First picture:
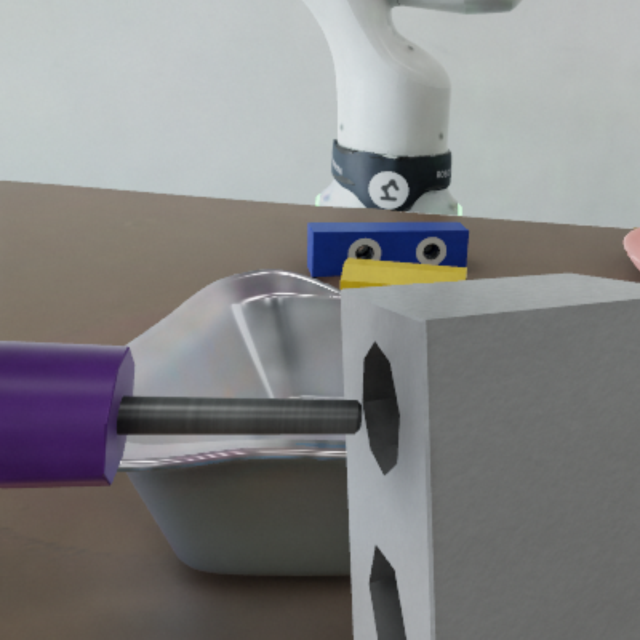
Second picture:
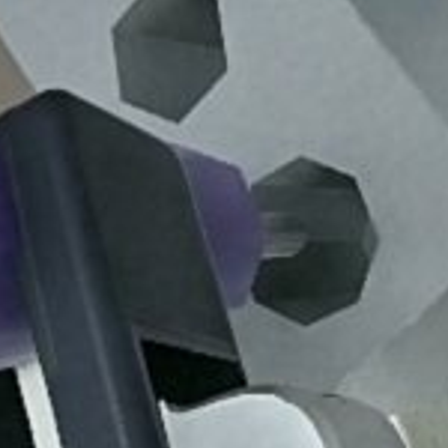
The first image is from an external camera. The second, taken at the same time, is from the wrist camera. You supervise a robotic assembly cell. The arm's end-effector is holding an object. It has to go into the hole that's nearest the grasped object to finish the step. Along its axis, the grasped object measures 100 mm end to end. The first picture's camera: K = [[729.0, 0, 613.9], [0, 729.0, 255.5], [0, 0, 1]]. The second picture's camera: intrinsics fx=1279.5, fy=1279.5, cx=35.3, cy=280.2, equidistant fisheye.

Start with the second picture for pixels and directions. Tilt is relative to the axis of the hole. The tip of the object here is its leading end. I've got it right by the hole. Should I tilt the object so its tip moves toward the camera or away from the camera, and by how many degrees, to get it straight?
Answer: Tip toward the camera, 12°
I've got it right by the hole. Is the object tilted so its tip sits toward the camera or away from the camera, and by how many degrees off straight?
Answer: Tip away from the camera, 12°
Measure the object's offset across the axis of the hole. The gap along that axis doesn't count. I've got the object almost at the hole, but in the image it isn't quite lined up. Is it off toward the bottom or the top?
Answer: top
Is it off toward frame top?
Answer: Yes
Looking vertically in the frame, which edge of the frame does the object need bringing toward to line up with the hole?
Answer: The bottom edge
